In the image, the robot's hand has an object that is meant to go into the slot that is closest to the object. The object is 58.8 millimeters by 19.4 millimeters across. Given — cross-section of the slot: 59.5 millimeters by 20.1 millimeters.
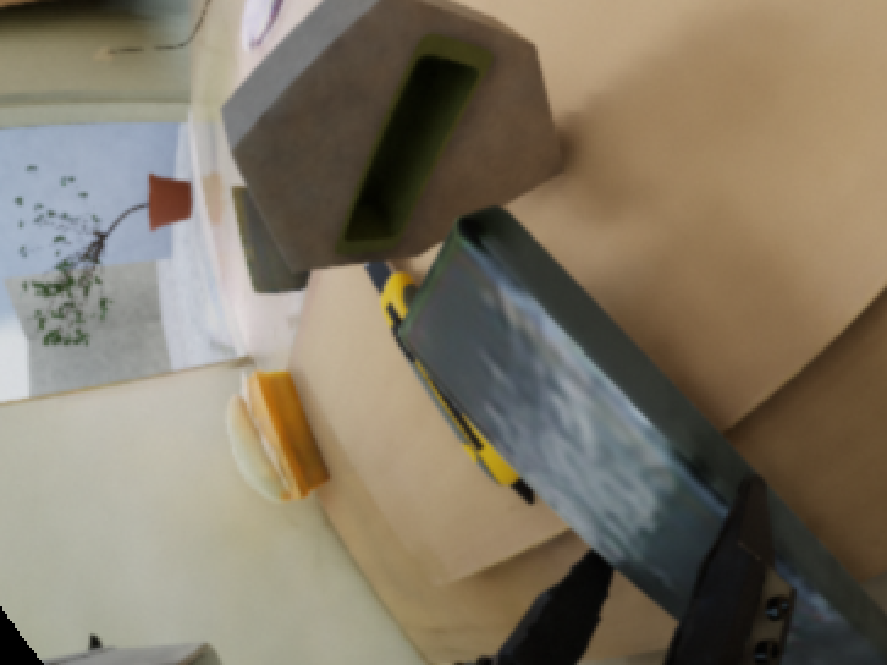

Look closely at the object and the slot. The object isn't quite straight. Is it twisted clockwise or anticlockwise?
anticlockwise
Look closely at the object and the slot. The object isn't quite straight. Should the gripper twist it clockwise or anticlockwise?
clockwise
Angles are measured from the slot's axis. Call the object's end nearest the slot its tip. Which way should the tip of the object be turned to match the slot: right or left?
Right
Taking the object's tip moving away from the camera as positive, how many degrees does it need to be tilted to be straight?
10°
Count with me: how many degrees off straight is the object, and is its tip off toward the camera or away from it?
10 degrees, toward the camera.
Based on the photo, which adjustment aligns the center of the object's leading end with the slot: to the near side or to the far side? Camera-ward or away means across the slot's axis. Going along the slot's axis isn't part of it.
near side
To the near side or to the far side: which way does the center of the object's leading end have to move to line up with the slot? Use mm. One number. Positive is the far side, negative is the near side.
-33.1
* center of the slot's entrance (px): (405, 159)
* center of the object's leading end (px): (440, 272)
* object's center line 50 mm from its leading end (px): (549, 394)
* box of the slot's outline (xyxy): [341, 52, 482, 242]
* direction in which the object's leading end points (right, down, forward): [-0.67, -0.71, 0.22]
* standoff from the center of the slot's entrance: 16.3 mm
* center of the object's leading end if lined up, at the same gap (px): (434, 196)
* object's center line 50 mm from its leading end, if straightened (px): (536, 402)
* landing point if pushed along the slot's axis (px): (415, 236)
